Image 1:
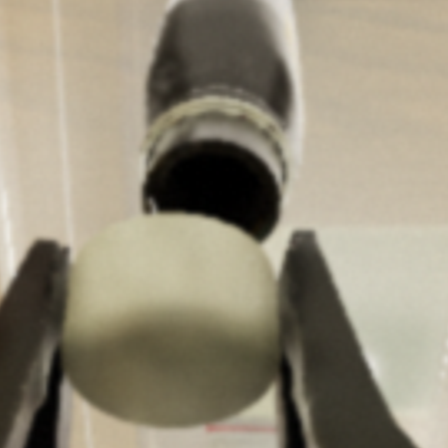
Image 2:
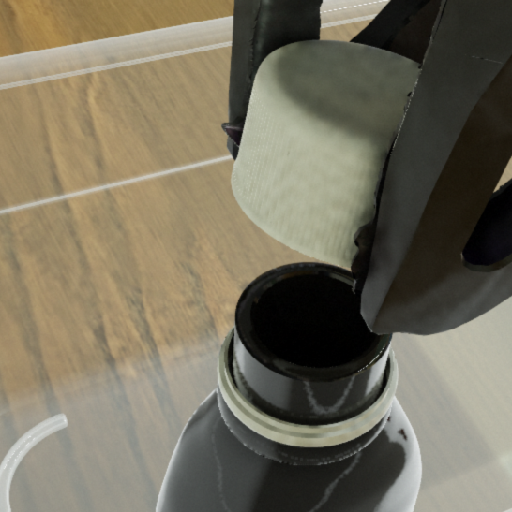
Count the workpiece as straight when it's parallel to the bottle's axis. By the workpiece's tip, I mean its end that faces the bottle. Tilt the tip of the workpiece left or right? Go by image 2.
Right

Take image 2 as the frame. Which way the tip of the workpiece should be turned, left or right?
It should be turned to the right.

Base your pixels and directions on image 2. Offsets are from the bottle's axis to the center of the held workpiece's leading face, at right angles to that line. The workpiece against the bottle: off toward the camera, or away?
toward the camera

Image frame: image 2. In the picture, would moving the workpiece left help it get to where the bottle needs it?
Yes

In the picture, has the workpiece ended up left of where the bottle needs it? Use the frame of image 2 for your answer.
No

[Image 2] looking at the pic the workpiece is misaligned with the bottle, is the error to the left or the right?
to the right

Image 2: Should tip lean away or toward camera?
away

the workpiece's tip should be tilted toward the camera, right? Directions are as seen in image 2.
no
